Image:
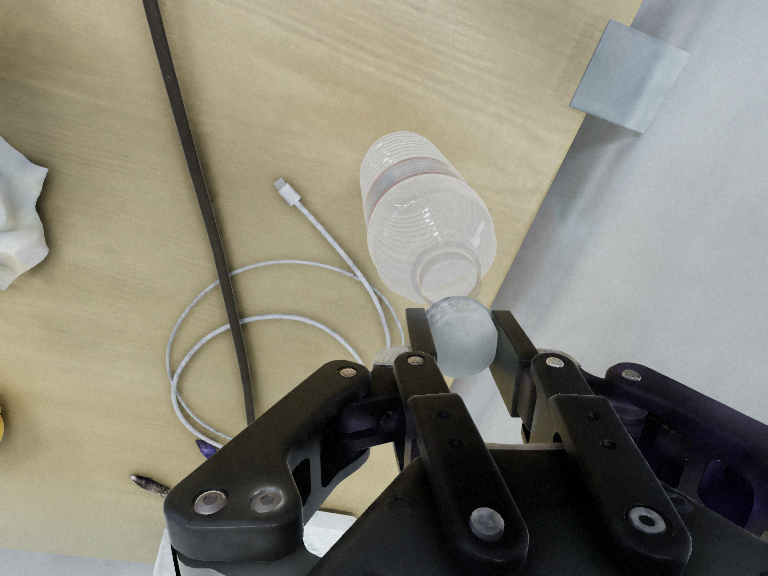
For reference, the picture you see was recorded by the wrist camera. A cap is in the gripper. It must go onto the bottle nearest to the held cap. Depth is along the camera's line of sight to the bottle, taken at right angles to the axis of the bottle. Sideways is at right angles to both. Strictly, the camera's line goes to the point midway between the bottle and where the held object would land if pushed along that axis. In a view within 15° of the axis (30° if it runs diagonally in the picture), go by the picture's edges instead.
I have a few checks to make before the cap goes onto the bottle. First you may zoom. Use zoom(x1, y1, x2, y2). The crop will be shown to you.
zoom(360, 240, 530, 410)
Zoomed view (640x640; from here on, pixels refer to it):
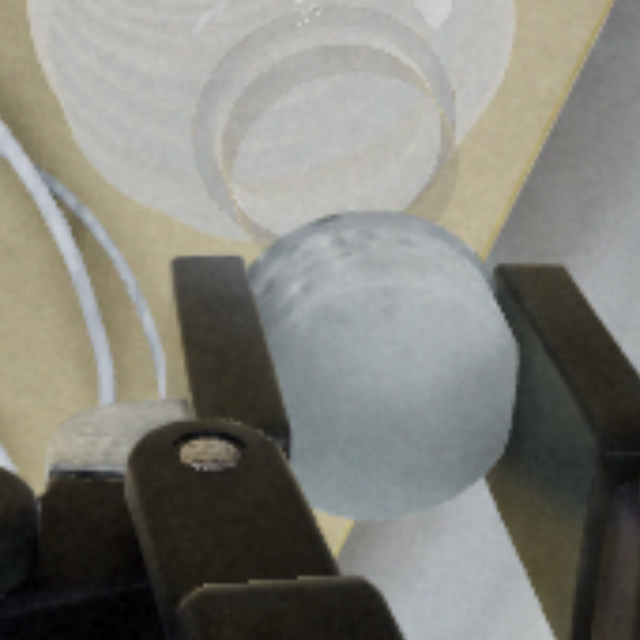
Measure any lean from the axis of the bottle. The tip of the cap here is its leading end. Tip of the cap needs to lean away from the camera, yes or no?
No
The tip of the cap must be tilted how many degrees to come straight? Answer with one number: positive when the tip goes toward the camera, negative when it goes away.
+8°
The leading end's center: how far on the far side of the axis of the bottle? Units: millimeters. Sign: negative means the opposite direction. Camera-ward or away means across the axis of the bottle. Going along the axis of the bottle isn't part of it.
4
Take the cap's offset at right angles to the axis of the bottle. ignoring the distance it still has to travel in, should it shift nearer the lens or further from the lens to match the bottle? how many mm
nearer the lens, 4 mm
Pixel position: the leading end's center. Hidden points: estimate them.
[361, 343]
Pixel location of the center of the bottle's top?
[330, 145]
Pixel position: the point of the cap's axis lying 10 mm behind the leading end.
[379, 391]
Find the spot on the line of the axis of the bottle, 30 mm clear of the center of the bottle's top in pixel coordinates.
[393, 285]
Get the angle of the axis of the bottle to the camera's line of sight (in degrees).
30°
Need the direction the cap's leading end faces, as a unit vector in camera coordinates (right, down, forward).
[-0.03, -0.36, 0.93]
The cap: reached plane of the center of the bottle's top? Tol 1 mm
No
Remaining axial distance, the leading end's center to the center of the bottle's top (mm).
31 mm
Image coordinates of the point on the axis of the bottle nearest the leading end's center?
[396, 293]
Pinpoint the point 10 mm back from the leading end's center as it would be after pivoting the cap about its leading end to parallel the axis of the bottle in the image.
[384, 403]
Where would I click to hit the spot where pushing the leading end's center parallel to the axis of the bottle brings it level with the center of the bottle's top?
[301, 190]
